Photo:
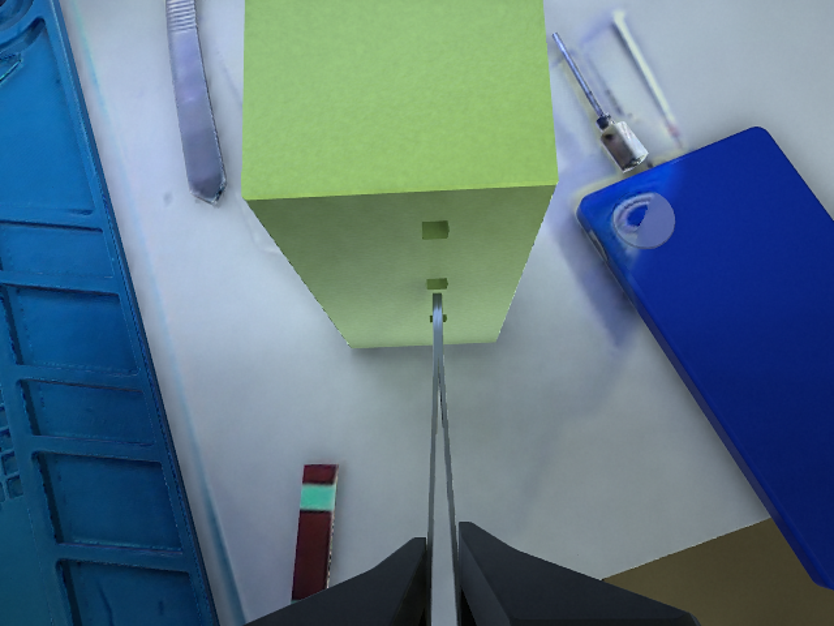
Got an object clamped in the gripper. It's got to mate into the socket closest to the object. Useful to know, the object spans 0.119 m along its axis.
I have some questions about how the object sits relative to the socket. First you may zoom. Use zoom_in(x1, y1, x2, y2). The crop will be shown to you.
zoom_in(340, 220, 560, 440)
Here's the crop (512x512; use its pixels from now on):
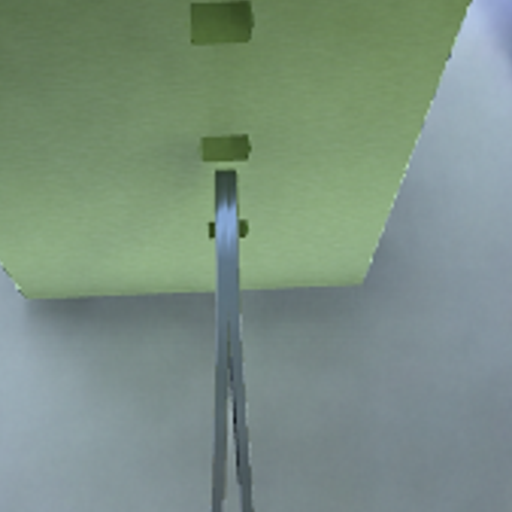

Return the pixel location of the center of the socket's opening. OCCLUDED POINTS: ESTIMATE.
(224, 149)

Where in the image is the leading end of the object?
(225, 174)

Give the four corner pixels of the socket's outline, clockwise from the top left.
(196, 137), (251, 134), (250, 160), (199, 162)

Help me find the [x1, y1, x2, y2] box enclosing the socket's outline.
[196, 134, 251, 162]

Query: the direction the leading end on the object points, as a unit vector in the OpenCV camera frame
[-0.01, -0.94, 0.35]

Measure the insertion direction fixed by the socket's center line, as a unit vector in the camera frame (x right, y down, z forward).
[-0.04, -0.97, 0.22]

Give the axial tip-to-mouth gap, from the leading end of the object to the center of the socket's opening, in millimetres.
3.1 mm

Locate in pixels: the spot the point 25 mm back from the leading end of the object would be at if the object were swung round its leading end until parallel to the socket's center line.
(237, 428)

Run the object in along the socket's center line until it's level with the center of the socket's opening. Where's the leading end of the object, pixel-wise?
(224, 144)

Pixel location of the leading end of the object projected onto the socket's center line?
(225, 179)

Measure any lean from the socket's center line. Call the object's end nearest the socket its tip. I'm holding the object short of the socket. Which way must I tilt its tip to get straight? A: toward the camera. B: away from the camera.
A
